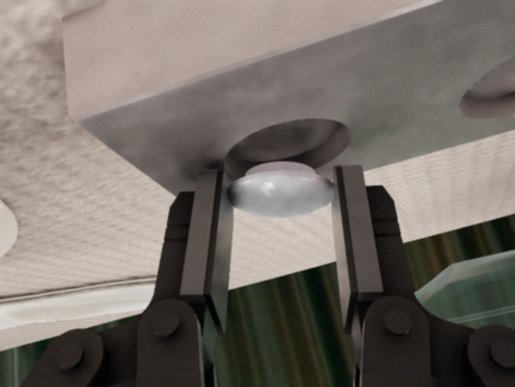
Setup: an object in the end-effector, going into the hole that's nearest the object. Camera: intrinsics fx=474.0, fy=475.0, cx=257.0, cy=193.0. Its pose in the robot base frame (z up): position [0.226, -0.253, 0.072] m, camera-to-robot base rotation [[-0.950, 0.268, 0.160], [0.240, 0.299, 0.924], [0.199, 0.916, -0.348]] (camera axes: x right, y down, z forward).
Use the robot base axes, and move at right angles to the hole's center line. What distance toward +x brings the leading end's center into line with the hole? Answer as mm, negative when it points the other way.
-3.8

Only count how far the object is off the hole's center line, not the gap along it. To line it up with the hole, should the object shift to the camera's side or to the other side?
the camera's side

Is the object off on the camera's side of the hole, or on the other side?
the other side

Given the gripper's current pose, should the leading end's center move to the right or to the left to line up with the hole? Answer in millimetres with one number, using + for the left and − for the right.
-3.5

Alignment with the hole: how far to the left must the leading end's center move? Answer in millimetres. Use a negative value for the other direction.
-3.5

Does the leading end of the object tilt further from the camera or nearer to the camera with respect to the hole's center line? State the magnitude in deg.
further, 2°

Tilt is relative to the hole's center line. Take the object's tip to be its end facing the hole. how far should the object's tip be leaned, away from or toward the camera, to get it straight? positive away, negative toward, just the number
-2°

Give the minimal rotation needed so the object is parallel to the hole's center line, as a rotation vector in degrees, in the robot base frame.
[-3, -10, 0]

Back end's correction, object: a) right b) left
a

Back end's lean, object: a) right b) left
b

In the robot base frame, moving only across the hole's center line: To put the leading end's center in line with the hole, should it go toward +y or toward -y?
-y
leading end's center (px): [280, 176]
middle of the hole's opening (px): [287, 152]
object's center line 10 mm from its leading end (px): [281, 210]
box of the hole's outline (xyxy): [224, 118, 351, 180]
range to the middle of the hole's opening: 12.9 cm
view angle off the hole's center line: 66°
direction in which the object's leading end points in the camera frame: [-0.01, -0.93, 0.36]
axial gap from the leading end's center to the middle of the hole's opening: 4.7 mm
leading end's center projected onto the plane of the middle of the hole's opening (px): [276, 160]
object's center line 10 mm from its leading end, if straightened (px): [288, 210]
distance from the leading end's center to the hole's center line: 4.8 mm
